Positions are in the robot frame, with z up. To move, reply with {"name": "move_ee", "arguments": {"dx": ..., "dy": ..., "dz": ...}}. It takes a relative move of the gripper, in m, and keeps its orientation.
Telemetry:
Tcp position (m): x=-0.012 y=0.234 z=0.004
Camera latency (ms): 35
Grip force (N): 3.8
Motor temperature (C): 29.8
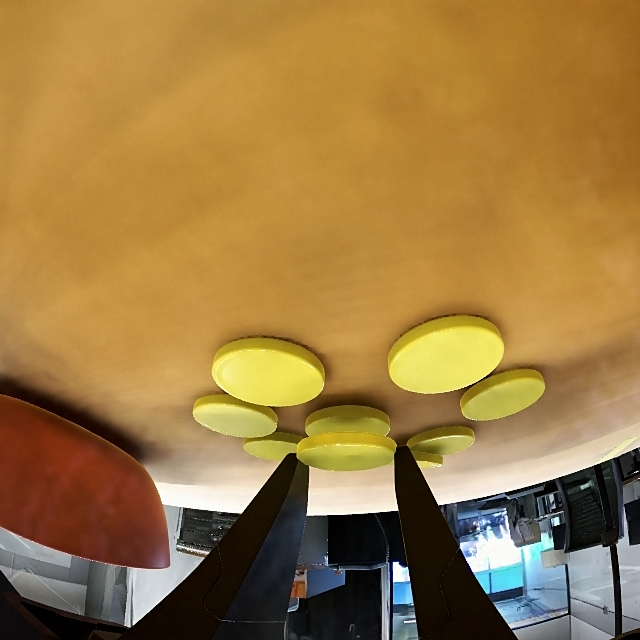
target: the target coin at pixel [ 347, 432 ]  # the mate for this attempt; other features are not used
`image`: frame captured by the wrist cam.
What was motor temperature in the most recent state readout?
29.8 C
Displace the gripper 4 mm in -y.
{"name": "move_ee", "arguments": {"dx": 0.000, "dy": -0.004, "dz": 0.000}}
